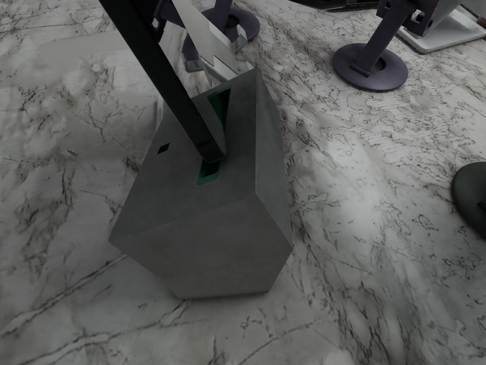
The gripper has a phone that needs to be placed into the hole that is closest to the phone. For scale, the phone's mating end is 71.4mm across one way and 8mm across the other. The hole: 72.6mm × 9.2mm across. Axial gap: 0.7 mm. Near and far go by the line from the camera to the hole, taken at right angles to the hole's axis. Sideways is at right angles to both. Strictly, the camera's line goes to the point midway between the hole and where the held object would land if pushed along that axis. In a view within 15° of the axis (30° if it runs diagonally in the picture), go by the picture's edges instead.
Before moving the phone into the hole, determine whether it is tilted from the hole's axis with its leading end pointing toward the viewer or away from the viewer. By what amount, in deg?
Away, 1°
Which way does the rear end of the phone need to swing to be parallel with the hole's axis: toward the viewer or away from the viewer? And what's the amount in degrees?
Away, 1°
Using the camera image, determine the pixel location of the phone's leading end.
[216, 126]
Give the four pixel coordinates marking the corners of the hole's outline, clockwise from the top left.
[217, 94], [230, 87], [218, 172], [198, 179]
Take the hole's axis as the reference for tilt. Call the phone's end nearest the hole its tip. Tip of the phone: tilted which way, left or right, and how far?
4° to the left
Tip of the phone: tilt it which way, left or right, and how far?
4° to the right
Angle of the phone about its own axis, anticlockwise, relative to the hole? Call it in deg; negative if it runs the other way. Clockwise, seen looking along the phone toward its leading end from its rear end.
+10
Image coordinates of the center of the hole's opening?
[217, 125]
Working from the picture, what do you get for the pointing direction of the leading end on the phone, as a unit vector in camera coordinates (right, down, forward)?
[0.39, 0.67, 0.63]
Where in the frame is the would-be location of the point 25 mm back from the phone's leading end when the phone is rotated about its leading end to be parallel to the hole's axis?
[186, 81]
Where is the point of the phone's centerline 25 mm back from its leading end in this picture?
[190, 80]
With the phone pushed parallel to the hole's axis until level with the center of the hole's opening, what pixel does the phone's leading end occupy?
[217, 127]
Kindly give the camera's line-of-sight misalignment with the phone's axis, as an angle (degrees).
63°
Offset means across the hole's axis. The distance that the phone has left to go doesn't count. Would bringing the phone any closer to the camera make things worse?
Yes
